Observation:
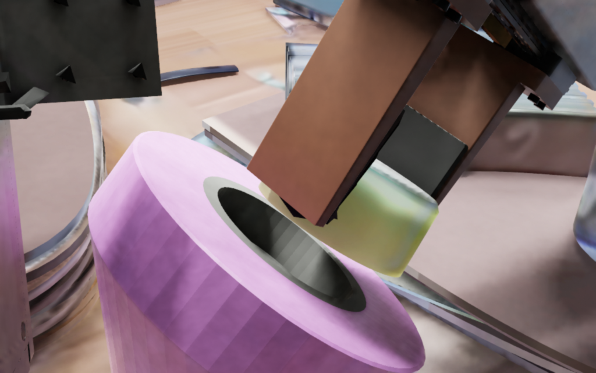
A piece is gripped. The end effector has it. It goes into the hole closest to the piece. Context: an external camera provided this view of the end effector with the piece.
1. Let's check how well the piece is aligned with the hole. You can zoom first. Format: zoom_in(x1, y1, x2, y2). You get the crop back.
zoom_in(100, 43, 430, 373)
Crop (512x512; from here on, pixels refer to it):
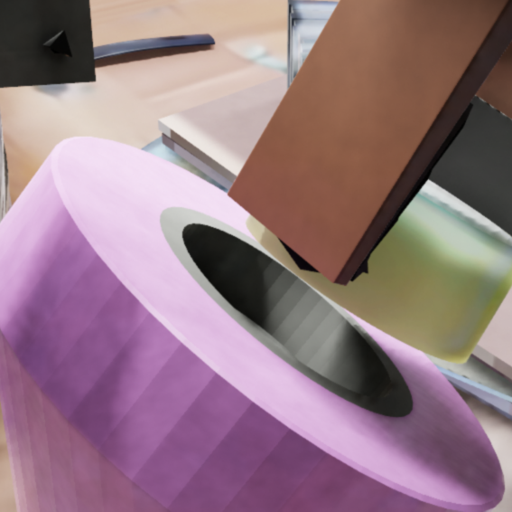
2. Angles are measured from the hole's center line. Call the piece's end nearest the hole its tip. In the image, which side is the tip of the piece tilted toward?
Right
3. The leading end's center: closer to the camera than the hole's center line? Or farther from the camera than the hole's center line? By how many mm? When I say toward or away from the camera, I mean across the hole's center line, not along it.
closer, 4.1 mm
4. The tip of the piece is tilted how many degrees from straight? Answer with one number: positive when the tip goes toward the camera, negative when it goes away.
+2.4°
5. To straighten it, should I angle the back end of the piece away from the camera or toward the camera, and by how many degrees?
Toward the camera, 2.4 degrees
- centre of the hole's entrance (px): (288, 307)
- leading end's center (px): (356, 288)
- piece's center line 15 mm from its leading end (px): (399, 220)
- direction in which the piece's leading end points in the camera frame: [-0.52, 0.84, 0.15]
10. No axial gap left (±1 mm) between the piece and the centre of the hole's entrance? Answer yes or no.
no
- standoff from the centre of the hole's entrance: 12.3 mm
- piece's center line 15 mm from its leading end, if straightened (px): (406, 226)
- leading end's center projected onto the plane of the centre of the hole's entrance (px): (316, 337)
